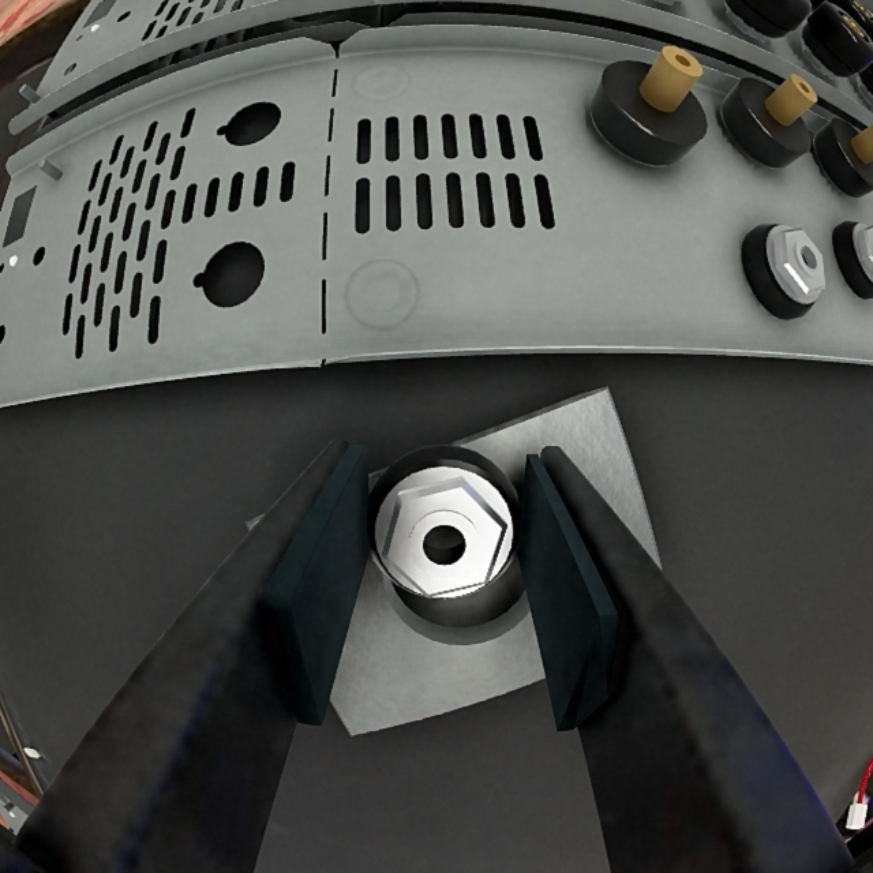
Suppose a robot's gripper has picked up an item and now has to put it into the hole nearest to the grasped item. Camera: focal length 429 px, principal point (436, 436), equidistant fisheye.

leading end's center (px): (443, 520)
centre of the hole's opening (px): (464, 573)
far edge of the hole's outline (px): (478, 643)
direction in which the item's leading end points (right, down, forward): [0.00, -0.07, 1.00]
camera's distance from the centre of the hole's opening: 8.9 cm
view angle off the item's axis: 15 degrees
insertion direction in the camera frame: [-0.01, 0.00, 1.00]
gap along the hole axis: 2.0 mm
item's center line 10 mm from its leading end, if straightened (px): (444, 532)
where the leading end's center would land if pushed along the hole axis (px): (443, 518)

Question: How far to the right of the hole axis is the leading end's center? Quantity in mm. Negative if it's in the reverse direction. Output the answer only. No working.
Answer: -2.1

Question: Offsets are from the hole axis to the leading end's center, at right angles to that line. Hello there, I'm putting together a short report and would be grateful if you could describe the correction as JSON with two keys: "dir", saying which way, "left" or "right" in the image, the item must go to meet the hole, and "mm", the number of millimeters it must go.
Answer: {"dir": "right", "mm": 2.1}

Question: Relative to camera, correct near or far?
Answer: Far

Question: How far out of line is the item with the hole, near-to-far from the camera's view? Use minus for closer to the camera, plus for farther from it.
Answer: -12.2 mm

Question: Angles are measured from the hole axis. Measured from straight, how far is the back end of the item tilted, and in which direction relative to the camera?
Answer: 4°, away from the camera

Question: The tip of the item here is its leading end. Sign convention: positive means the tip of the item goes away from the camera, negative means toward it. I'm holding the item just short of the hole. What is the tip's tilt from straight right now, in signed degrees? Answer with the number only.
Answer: -4
